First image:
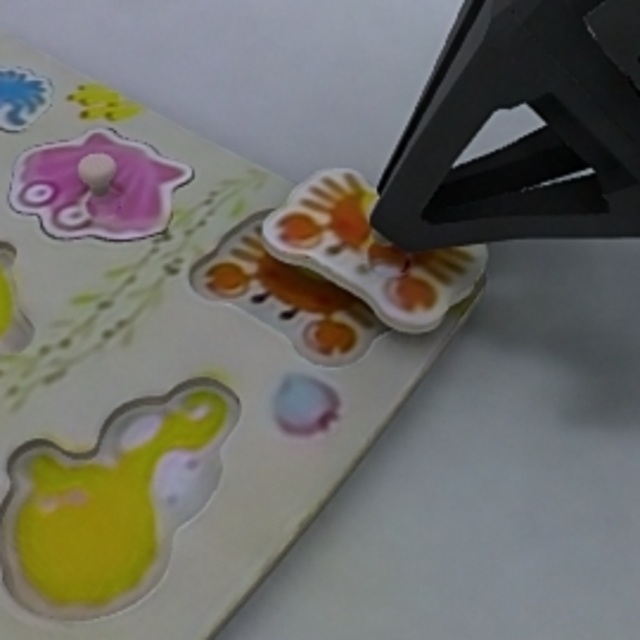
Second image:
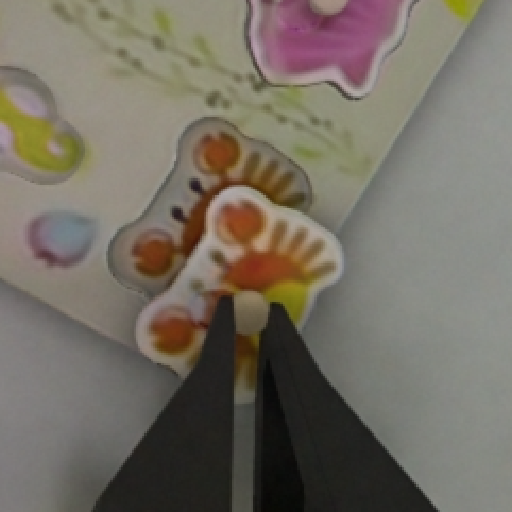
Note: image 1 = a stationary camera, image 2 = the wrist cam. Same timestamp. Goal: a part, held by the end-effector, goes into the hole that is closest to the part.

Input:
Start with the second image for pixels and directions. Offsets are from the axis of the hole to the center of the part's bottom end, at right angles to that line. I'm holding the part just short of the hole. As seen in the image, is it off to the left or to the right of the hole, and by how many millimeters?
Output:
To the right, 7.3 mm

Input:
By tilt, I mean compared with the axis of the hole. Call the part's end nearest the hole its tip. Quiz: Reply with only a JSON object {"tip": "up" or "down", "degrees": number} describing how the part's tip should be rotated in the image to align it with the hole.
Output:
{"tip": "down", "degrees": 5.4}

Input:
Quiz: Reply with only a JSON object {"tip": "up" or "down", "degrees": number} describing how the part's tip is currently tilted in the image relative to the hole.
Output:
{"tip": "up", "degrees": 5.4}

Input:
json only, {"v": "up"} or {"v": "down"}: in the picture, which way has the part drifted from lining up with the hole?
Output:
{"v": "down"}

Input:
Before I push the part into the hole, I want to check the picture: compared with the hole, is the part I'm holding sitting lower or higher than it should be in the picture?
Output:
lower

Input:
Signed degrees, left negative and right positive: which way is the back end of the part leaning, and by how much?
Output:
-2.2°

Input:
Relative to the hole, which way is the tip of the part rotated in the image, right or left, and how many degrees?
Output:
Right, 2.2 degrees

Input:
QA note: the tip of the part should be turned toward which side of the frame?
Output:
Left
